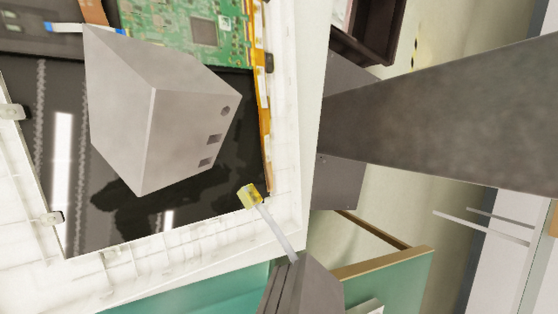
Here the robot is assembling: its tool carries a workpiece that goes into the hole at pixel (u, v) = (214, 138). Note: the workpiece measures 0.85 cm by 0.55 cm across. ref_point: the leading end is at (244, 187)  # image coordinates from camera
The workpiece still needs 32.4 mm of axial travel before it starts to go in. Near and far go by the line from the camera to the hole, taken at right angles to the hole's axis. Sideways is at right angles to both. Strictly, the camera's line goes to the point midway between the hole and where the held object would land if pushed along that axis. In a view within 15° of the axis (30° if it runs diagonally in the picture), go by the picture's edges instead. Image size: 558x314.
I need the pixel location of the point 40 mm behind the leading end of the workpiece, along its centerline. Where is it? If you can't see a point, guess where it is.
(287, 256)
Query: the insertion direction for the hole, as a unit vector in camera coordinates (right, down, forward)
[-0.75, -0.63, 0.19]
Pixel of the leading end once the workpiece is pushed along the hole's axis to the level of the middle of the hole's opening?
(204, 150)
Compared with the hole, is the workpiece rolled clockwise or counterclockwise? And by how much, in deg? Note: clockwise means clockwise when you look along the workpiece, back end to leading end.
Unclear from this view: somewhere between 25° clockwise and 4° counterclockwise. I'd look again from closer, or from another side.
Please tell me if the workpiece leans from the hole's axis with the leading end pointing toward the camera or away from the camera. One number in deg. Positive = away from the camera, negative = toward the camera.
1
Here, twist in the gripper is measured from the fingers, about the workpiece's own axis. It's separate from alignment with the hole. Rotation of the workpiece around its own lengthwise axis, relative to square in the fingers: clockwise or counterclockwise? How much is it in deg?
Can't tell exactly from this view: probably between 22° clockwise and 7° counterclockwise. A closer look or another angle would help.
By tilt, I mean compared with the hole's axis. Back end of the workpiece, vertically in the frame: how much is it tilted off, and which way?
14°, down
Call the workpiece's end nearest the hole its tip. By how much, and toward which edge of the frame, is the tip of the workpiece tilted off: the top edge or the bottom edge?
14° toward the top edge
